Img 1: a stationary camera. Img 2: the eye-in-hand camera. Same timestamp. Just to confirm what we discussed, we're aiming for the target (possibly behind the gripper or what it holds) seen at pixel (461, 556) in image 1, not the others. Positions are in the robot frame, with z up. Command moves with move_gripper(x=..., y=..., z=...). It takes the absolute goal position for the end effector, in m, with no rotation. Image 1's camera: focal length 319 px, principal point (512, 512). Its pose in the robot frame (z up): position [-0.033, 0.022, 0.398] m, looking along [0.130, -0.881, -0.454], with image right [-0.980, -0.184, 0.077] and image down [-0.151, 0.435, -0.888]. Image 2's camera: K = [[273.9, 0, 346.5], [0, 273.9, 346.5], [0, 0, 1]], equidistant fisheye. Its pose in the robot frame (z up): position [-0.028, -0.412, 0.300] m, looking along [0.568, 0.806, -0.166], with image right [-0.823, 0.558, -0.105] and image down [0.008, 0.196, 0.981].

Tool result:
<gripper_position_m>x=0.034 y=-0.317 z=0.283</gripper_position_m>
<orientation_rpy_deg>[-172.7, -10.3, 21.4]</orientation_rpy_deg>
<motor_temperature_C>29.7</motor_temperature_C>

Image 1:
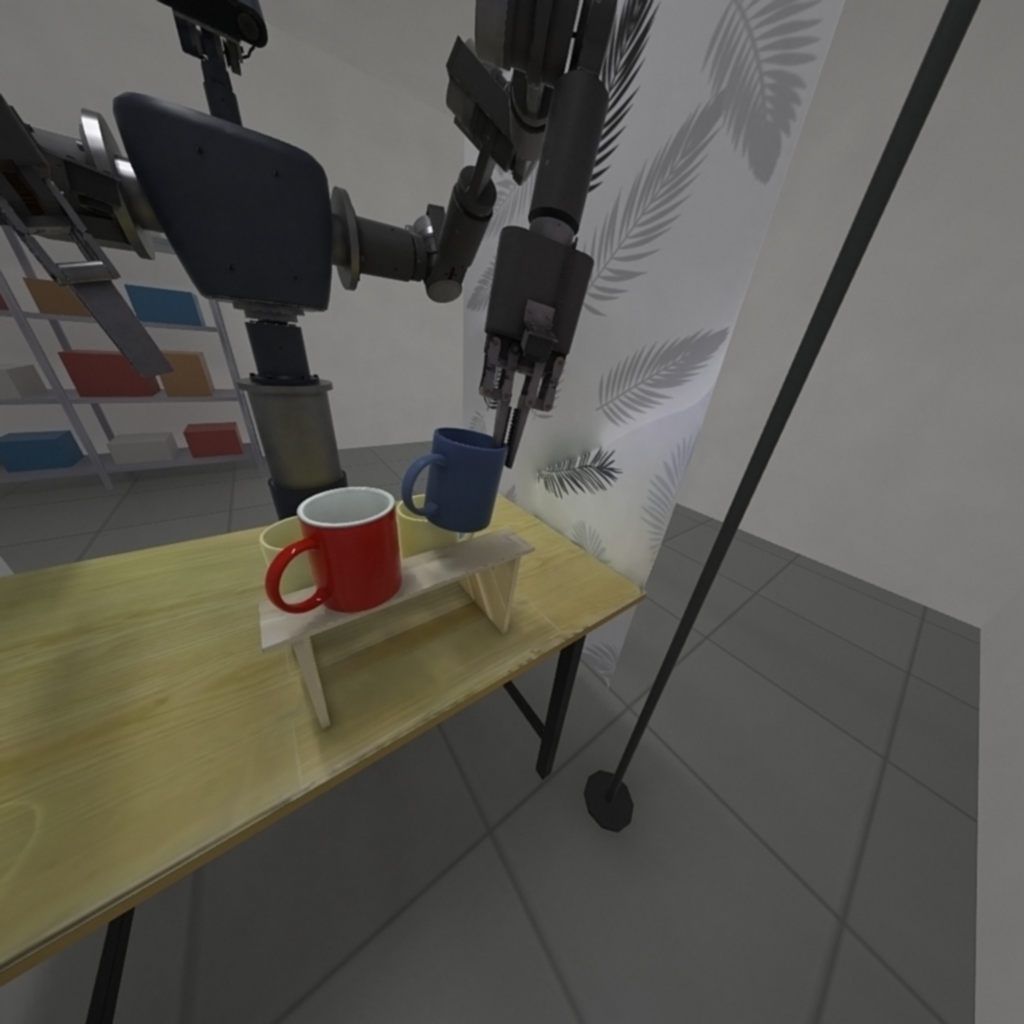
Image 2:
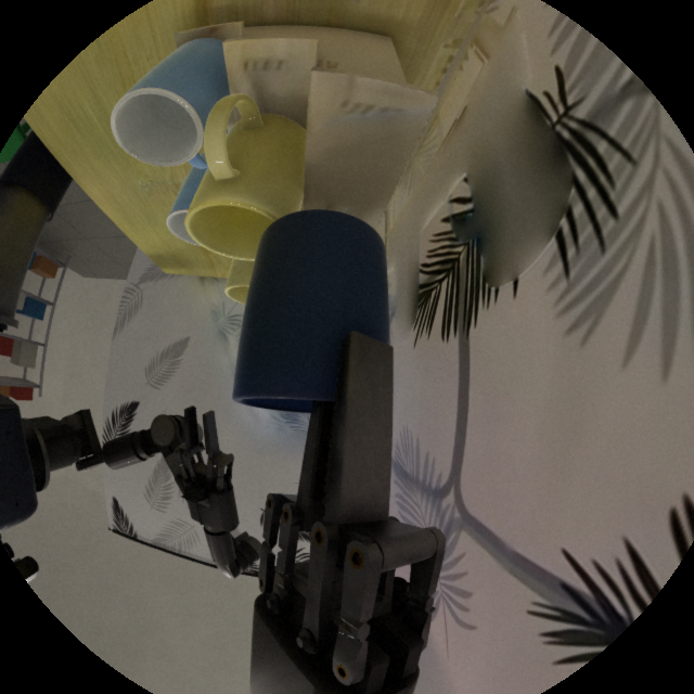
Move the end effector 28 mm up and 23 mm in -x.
move_gripper(x=0.011, y=-0.317, z=0.311)
